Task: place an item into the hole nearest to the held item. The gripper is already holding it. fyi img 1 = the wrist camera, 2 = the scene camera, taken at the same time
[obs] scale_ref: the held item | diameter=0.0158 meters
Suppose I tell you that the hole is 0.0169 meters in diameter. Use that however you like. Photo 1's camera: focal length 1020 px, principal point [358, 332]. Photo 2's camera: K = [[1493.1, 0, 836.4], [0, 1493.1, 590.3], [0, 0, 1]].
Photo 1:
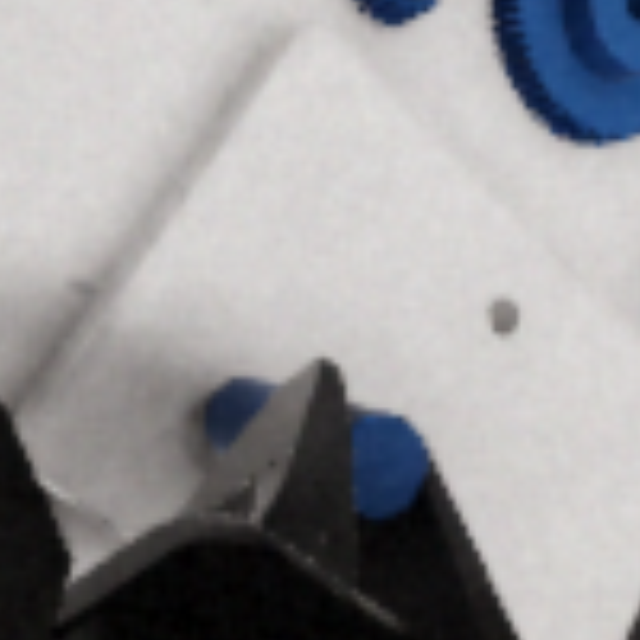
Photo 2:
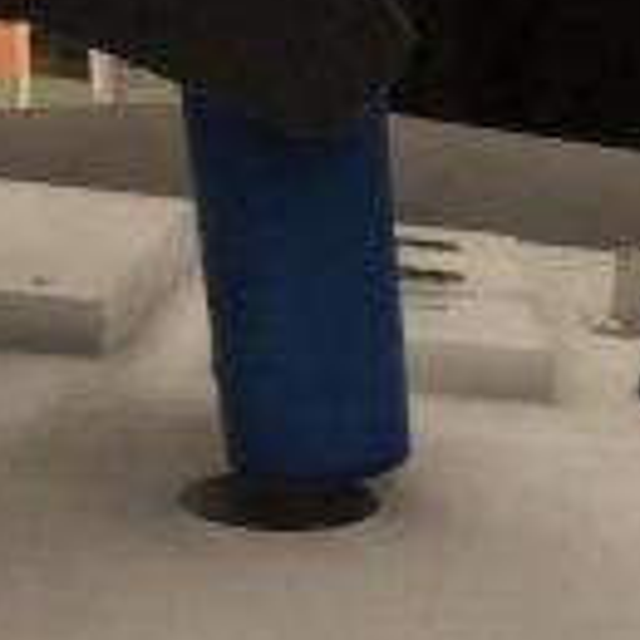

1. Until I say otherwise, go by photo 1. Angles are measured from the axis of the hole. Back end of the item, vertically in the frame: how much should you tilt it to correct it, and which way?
6.3°, up

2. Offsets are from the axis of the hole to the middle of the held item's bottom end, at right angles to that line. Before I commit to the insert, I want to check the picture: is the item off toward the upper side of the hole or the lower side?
It's off toward the upper side in the picture.
